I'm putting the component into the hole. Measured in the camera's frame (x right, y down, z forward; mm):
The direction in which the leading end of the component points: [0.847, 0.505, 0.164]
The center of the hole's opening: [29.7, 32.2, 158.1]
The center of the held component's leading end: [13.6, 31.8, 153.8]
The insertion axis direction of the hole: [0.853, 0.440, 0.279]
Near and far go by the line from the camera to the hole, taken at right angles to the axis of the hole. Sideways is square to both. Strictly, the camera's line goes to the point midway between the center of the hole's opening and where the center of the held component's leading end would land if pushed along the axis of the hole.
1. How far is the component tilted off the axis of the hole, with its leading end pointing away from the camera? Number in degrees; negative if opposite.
-6.2
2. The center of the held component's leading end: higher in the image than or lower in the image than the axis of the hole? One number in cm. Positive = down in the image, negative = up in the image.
0.70
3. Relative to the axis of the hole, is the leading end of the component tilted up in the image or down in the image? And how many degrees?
4.3° down
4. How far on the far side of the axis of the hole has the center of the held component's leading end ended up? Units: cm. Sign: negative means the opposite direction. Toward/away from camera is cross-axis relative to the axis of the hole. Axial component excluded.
0.08
